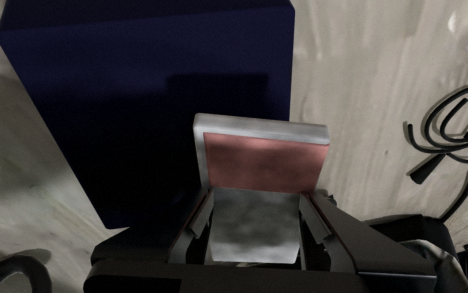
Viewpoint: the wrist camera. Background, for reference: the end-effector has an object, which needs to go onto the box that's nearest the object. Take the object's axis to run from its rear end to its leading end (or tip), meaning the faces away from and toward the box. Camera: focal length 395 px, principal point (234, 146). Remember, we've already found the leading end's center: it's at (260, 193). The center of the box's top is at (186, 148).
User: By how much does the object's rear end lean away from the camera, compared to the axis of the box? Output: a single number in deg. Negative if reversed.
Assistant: -6
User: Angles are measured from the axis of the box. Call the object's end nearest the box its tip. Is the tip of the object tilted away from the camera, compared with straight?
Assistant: Yes
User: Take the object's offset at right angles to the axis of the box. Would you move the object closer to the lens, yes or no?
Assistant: No
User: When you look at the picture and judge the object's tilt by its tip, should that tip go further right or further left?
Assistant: The tip should go further left.
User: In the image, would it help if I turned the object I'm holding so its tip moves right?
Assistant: No
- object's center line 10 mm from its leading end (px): (259, 211)
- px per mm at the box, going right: 1.8
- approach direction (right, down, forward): [-0.21, -0.75, 0.63]
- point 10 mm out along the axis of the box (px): (189, 162)
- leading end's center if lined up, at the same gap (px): (199, 222)
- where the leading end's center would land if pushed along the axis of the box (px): (238, 120)
